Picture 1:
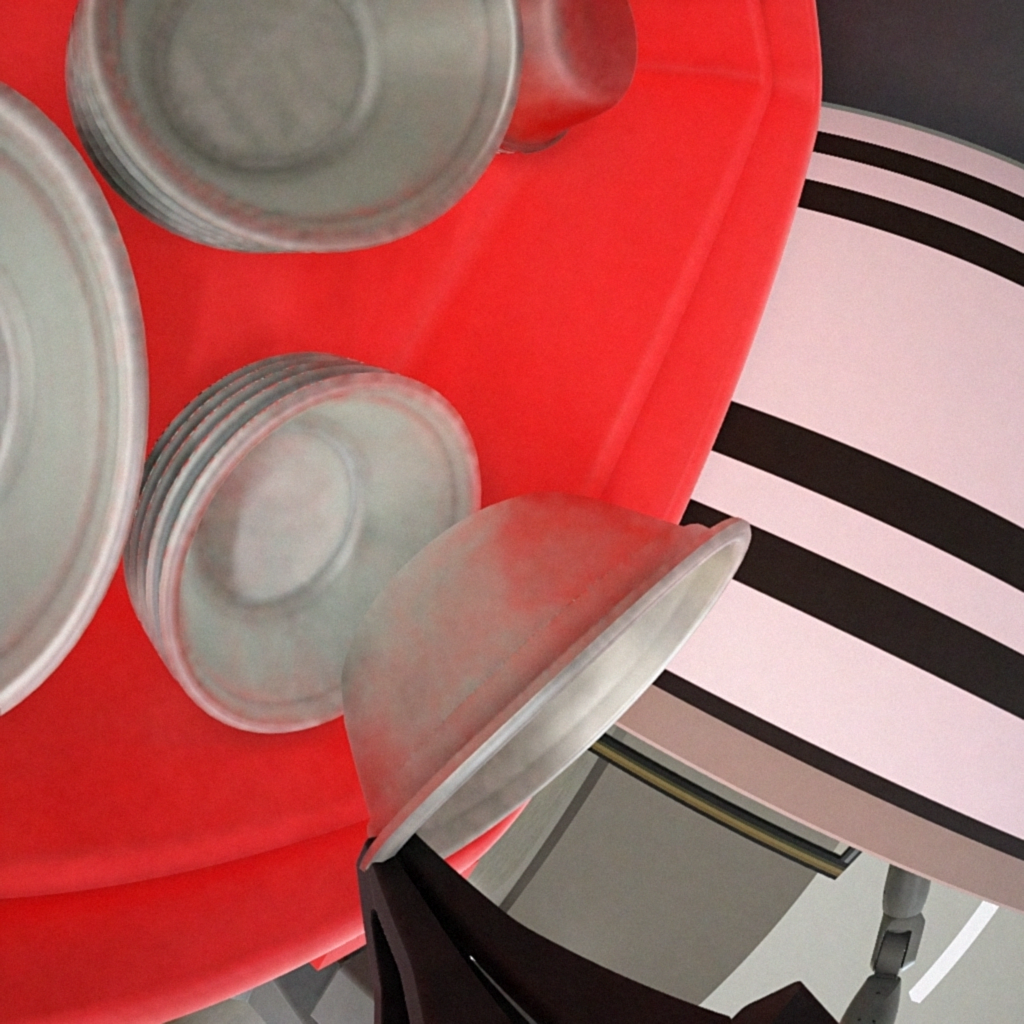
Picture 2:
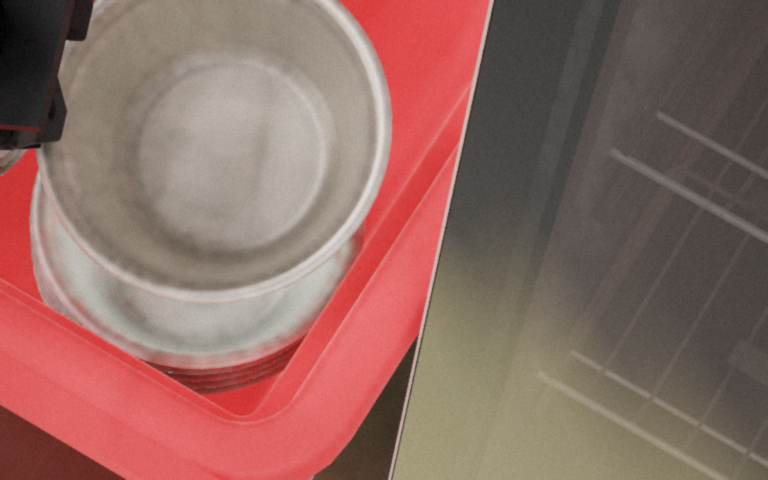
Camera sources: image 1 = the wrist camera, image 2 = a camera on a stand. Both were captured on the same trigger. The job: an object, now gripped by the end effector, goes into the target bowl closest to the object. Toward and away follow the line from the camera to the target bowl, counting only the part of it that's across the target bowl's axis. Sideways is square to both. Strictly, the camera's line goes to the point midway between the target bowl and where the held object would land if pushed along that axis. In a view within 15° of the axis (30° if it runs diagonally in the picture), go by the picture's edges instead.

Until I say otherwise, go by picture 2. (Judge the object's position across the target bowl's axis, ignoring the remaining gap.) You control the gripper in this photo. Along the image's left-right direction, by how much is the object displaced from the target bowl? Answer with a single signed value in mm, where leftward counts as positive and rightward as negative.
-11.3 mm
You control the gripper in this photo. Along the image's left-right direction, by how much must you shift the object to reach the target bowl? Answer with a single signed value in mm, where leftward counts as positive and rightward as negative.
+11.3 mm
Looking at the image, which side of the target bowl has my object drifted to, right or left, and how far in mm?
Right, 11.3 mm
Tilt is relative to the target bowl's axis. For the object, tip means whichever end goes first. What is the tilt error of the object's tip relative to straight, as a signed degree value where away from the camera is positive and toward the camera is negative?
+12°
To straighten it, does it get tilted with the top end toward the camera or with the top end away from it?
Top away
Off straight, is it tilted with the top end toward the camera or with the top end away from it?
Top toward
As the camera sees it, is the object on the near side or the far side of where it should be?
the far side
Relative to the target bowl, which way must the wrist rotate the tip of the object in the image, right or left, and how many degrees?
Left, 7 degrees
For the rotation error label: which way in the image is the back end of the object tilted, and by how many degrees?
Left, 7°
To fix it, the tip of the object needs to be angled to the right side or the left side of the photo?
It needs to be angled to the left side.
